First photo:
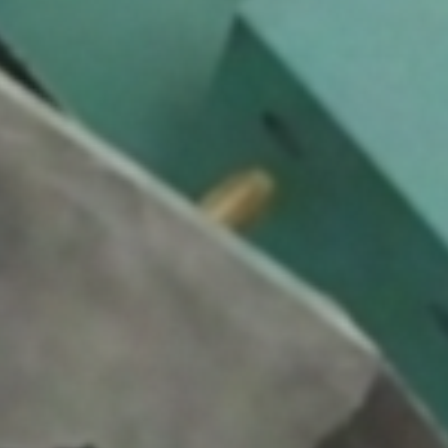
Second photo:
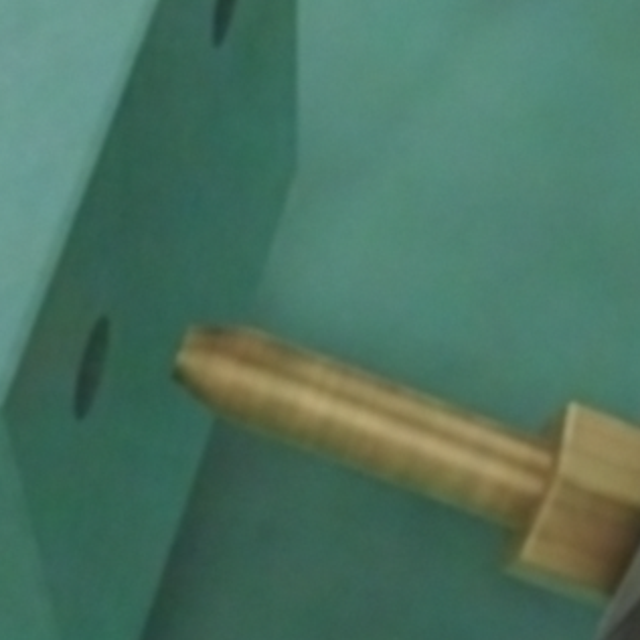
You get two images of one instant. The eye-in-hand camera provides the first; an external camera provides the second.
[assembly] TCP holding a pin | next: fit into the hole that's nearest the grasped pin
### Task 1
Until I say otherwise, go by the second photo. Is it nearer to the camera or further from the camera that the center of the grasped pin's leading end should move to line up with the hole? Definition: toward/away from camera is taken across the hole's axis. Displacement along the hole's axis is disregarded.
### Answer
nearer
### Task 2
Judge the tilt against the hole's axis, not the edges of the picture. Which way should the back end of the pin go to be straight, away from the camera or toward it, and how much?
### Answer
Toward the camera, 12.4 degrees.
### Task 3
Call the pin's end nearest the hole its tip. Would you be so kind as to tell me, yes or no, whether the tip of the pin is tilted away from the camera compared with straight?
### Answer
No
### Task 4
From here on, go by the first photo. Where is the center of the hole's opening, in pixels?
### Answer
(282, 135)
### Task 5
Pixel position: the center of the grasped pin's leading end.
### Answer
(267, 179)
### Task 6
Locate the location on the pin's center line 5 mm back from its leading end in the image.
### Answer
(235, 206)
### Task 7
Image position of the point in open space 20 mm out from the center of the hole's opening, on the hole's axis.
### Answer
(156, 239)
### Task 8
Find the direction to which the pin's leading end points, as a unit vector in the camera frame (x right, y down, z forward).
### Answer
[0.76, -0.65, -0.07]
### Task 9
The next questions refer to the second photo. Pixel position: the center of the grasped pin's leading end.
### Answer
(179, 351)
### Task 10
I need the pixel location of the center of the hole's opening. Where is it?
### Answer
(92, 368)
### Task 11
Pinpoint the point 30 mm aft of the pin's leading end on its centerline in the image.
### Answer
(610, 515)
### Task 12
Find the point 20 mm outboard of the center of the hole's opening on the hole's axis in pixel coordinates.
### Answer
(398, 445)
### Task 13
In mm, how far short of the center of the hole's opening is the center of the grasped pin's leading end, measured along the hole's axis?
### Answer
4.9 mm
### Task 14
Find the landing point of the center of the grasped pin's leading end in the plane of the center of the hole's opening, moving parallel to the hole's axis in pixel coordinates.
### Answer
(106, 333)
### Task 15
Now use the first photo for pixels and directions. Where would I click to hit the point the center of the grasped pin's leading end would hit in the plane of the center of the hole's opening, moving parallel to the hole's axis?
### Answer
(297, 154)
